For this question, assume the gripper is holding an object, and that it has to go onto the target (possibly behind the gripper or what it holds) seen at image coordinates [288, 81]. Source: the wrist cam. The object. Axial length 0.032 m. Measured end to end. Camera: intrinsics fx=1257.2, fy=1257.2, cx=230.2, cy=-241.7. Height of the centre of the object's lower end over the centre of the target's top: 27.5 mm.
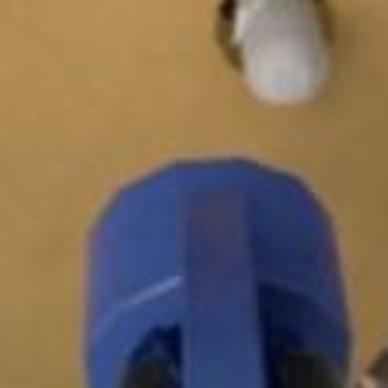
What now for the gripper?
Swing the object's tail end 12 degrees toward the camera, pivoting on its leading end. Move the object 0.009 m right and 0.002 m away from the camera. Then guide it straight on.
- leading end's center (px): (211, 243)
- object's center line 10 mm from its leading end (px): (217, 343)
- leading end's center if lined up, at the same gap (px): (318, 245)
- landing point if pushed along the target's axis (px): (202, 79)
